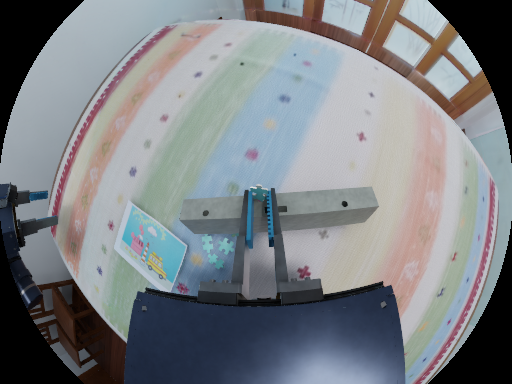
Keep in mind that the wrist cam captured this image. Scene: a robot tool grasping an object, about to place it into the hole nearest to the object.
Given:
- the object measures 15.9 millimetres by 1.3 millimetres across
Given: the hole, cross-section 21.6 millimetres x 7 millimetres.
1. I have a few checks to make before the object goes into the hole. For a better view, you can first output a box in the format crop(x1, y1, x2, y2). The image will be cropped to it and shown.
crop(220, 130, 320, 230)
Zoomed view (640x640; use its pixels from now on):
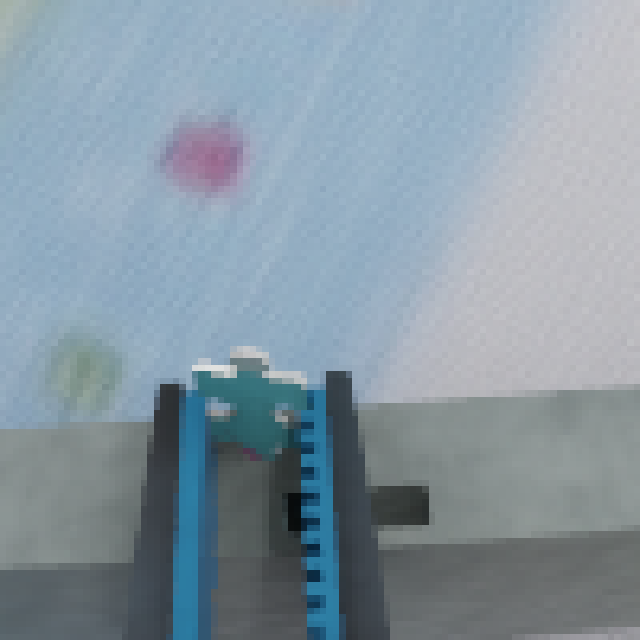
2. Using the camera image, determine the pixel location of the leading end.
(261, 456)
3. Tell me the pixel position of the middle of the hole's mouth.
(356, 509)
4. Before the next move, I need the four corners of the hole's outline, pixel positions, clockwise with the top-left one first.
(283, 493), (426, 483), (431, 524), (285, 534)
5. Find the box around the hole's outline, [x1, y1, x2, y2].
[283, 483, 431, 534]
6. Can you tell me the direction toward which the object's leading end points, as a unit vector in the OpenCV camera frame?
[0.09, 0.50, 0.86]
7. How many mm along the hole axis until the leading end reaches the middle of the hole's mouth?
3.6 mm
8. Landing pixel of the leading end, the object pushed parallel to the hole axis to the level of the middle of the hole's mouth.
(263, 467)
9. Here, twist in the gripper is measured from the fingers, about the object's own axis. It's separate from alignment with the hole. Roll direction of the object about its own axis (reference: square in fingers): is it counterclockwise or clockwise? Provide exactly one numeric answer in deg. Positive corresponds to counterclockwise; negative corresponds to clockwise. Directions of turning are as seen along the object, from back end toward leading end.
-12
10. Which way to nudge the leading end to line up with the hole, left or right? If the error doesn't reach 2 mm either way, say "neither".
right
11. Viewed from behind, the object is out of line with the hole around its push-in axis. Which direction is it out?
Clockwise
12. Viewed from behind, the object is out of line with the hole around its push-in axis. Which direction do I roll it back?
Counterclockwise
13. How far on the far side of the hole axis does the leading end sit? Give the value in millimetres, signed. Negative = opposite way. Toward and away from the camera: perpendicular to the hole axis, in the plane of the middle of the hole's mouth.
8.8
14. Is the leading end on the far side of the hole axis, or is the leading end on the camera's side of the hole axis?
far side
